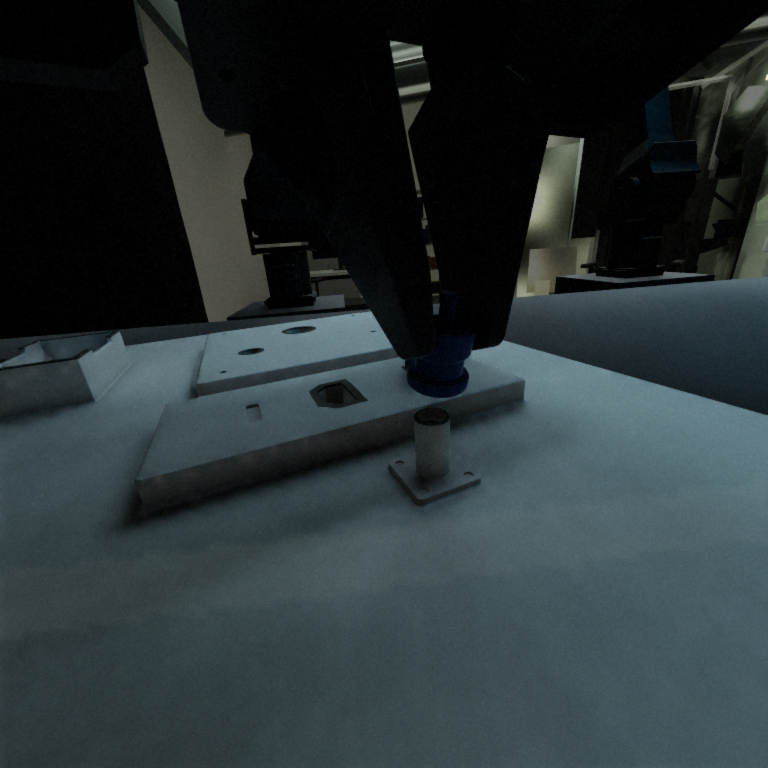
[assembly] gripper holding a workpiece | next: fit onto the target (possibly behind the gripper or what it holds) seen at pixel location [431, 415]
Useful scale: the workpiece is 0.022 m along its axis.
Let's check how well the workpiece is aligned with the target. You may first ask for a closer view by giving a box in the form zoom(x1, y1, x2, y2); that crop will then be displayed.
zoom(360, 260, 570, 470)
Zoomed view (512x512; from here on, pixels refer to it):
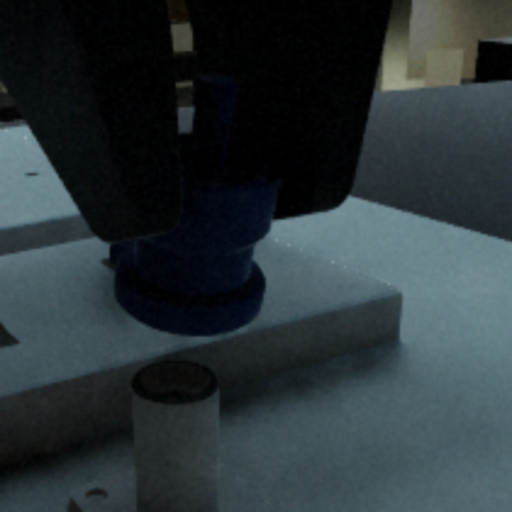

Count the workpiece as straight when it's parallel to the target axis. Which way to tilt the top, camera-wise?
Away from the camera.

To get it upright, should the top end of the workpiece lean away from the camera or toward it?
away

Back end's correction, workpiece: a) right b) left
b

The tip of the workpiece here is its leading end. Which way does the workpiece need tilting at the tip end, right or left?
Right

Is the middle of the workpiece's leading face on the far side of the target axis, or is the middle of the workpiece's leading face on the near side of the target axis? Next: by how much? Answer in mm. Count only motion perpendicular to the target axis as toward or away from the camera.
5.5 mm to the far side

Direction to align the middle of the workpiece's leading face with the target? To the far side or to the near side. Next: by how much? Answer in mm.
5.5 mm to the near side

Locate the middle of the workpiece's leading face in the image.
[186, 298]

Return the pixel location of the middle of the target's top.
[174, 378]

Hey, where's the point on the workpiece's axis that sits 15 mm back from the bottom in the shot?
[206, 155]

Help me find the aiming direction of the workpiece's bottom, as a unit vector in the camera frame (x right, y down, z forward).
[-0.04, 0.85, 0.52]

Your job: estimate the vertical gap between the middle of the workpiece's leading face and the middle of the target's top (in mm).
6.0

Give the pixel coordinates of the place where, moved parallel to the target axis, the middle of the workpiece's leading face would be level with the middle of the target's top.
[187, 353]

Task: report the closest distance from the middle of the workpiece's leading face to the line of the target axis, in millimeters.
5.6
